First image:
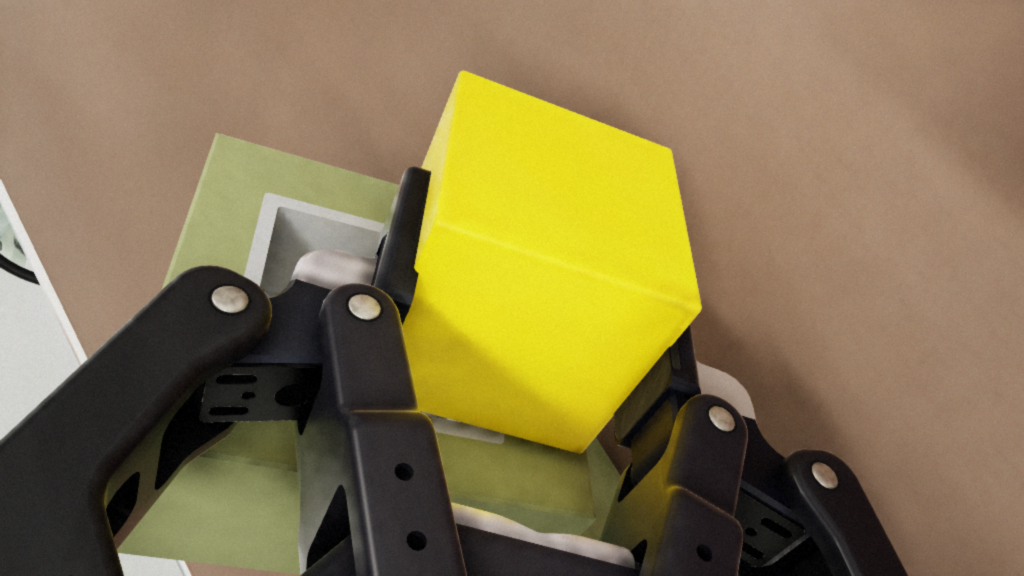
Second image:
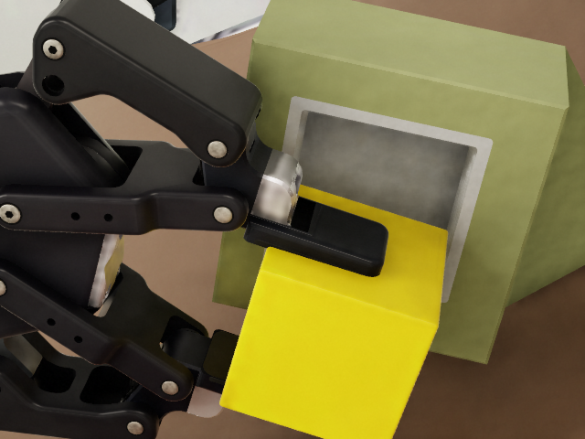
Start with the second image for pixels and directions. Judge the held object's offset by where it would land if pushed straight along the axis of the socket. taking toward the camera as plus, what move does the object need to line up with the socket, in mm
+23.8 mm
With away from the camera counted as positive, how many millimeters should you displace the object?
-23.8 mm
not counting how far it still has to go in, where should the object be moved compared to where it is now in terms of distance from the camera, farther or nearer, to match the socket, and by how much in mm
nearer, 23.8 mm
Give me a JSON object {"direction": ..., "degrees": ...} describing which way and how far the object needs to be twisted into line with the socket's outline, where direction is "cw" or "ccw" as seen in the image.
{"direction": "ccw", "degrees": 5.5}
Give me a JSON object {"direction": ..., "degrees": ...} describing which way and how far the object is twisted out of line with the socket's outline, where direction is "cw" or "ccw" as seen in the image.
{"direction": "cw", "degrees": 5.5}
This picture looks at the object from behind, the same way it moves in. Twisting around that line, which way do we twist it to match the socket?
Counterclockwise.
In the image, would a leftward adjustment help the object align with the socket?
No
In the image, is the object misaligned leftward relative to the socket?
Yes
